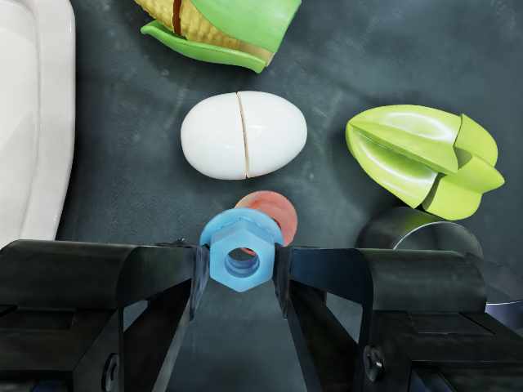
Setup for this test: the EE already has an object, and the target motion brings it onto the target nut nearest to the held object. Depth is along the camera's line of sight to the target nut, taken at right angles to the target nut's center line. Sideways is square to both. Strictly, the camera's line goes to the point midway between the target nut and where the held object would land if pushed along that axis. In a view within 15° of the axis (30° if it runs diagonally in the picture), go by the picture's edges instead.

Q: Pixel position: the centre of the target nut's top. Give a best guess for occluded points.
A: (267, 231)

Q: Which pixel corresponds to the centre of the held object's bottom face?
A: (242, 245)

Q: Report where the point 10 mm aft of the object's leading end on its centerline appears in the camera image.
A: (242, 258)

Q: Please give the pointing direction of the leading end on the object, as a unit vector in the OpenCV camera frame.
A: [-0.06, -0.35, 0.94]

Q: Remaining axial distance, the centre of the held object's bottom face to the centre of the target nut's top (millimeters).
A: 16.6 mm

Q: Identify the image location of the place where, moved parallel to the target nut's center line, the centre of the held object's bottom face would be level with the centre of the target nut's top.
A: (239, 233)

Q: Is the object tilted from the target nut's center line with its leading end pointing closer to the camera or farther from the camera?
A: Closer

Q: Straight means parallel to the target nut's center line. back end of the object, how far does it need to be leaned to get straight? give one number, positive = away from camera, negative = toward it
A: -7°

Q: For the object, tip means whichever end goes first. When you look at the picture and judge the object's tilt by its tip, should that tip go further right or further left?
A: The tip should go further left.

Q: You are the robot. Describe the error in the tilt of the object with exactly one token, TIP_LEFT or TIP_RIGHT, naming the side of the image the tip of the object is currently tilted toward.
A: TIP_RIGHT

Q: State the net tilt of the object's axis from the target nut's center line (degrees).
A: 10 deg
